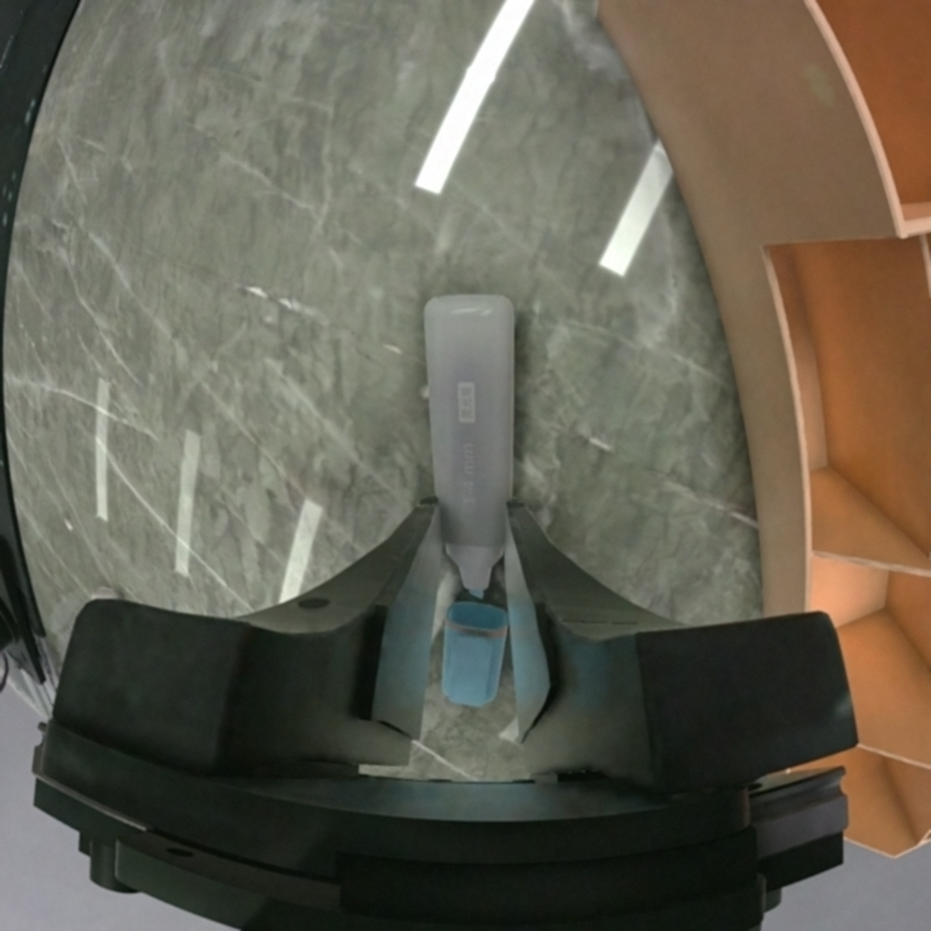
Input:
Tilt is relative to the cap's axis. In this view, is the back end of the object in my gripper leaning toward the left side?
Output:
Yes

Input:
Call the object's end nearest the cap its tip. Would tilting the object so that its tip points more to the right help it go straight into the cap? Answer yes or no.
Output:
no

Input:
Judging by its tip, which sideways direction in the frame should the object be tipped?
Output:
Left

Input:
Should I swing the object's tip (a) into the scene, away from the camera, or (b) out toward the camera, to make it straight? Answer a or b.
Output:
b

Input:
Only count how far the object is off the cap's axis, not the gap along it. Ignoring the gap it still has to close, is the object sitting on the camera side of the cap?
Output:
Yes

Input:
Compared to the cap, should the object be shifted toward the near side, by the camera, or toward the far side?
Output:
Toward the far side, 2.4 mm.

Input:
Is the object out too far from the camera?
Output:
No
